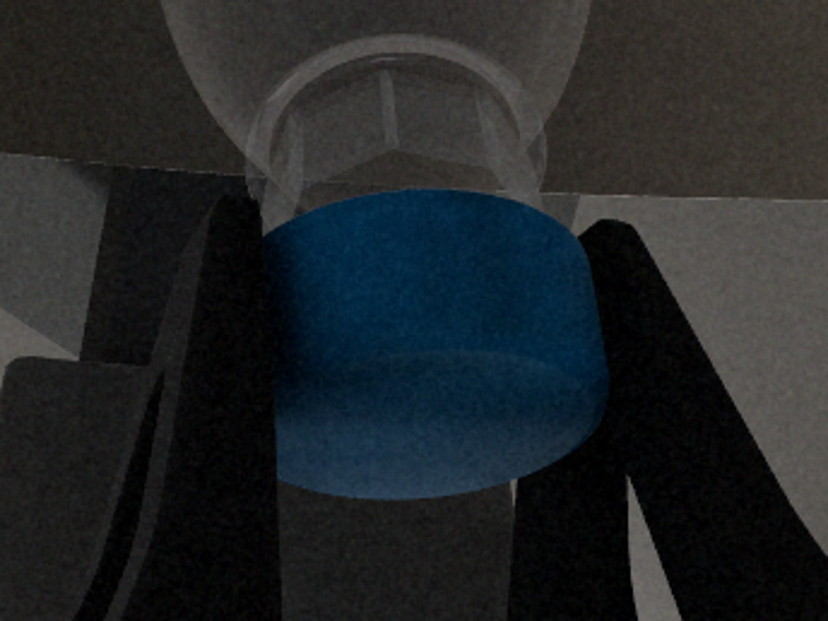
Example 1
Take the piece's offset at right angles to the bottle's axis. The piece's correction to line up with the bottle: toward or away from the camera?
Away
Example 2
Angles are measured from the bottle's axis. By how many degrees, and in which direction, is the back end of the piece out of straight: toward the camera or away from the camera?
13°, away from the camera
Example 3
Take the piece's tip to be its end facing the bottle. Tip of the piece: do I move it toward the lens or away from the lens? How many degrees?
Away from the lens, 13°
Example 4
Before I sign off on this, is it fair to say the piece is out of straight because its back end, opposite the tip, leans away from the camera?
Yes
